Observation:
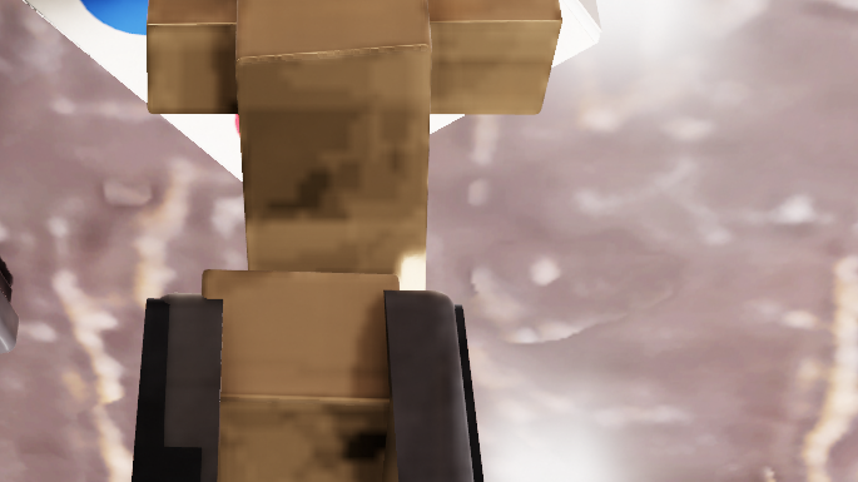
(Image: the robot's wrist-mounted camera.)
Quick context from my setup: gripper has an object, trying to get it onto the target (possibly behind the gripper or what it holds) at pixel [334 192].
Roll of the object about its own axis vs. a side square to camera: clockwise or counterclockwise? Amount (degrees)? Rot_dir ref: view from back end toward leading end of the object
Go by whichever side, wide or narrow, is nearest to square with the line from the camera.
Counterclockwise, 1°
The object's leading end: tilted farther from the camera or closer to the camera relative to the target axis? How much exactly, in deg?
0°
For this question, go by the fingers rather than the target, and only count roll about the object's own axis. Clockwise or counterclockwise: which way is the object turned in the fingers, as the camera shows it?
counterclockwise
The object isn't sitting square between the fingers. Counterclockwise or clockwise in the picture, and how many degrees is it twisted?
Counterclockwise, 3°
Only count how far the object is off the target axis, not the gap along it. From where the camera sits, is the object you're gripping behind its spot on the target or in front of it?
Behind
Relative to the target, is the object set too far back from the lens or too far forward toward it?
Too far back from the lens, 5.3 mm.
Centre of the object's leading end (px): [303, 336]
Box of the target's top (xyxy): [235, 48, 432, 315]
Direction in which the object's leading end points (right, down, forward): [0.04, -0.71, 0.71]
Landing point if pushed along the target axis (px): [302, 230]
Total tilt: 1°
